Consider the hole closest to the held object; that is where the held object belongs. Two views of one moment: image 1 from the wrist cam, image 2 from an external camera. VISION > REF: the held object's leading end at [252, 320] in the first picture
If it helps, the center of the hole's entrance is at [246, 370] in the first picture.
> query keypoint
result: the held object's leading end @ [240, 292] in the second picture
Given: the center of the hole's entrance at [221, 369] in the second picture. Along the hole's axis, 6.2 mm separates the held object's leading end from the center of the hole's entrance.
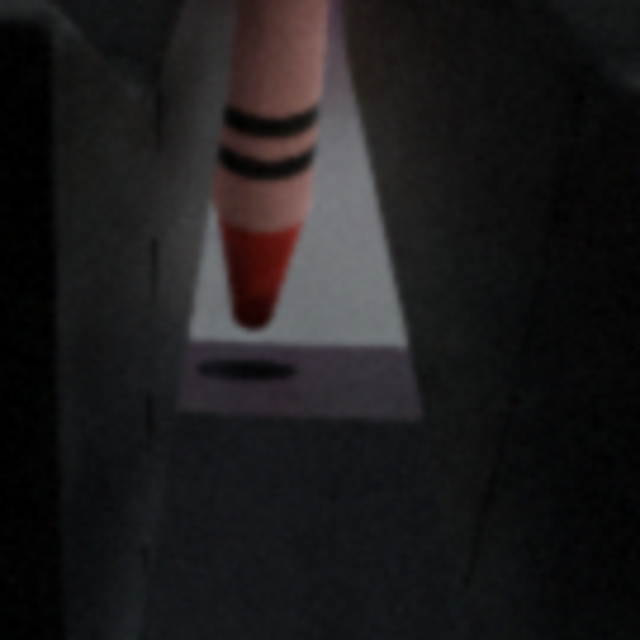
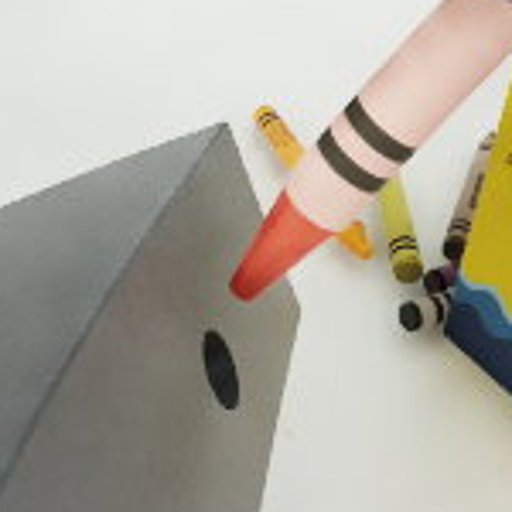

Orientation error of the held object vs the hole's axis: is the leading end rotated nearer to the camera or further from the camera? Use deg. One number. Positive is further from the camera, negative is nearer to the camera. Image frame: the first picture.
33

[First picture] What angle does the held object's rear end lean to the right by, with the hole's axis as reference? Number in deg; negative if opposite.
1

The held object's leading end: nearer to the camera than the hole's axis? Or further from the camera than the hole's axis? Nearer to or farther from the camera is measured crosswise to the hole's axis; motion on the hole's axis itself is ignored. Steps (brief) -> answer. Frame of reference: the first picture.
The first picture: leading end at [252, 320], hole at [246, 370]
The second picture: leading end at [240, 292], hole at [221, 369]
Let g be the gap along the axis, d the offset away from the first picture's camera, and s the offset to the right in the first picture
s ≈ 0.3 mm
In the first picture it looks 4.3 mm out along the axis: 0.98 g + 0.21 d = 4.3
In the second picture it looks -7.1 mm across the axis (down is positive): 0.85 d + 0.53 s = -7.1
Solving: g = 6.2 mm, d = -8.5 mm
Final answer: Nearer
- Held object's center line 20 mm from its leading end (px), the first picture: [266, 134]
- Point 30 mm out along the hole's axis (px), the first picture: [260, 44]
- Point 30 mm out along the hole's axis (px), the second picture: [482, 295]
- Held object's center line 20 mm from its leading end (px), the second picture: [359, 152]
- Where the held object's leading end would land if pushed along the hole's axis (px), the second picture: [188, 308]
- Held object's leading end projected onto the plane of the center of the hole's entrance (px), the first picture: [248, 390]

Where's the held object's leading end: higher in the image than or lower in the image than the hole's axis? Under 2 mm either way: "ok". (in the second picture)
Higher

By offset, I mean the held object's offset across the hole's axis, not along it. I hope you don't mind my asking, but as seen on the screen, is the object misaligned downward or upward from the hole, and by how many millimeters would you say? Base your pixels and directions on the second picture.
Upward, 7.3 mm

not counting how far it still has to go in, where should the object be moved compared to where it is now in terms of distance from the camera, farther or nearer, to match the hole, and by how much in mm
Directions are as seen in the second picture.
farther, 4.4 mm

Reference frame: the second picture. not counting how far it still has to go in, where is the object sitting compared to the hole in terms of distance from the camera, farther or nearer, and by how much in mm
nearer, 4.4 mm

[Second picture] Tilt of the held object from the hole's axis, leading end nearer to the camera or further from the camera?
Further
